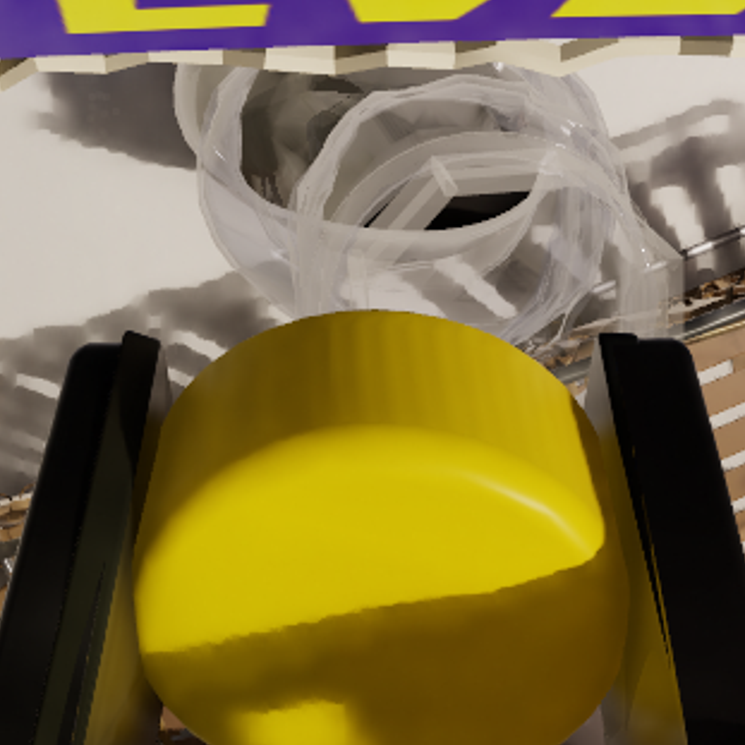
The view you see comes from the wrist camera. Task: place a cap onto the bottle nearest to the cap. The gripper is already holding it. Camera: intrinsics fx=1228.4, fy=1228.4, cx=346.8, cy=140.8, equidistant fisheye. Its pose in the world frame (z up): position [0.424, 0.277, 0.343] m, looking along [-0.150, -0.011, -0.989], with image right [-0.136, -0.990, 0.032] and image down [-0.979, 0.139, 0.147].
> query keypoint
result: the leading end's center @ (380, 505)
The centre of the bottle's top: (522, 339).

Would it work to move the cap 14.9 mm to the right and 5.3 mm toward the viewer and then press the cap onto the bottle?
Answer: No. Swing the cap's back end 7° to the right and 12° toward the viewer, pivoting on its leading end. Then make that move, and slide it straight on.
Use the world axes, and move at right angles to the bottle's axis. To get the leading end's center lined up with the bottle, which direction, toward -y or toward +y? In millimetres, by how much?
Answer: 13.8 mm -y
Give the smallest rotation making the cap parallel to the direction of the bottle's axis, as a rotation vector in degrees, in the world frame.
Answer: [5, 13, 0]
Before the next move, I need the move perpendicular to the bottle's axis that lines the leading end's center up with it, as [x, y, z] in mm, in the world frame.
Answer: [7.8, -13.8, 0.0]
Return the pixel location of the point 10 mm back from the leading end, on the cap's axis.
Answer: (380, 593)
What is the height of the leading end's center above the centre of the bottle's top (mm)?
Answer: 11.4
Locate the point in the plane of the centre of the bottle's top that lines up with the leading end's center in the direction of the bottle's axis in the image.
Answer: (372, 448)
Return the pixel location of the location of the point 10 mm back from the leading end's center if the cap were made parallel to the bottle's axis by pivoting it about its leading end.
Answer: (388, 565)
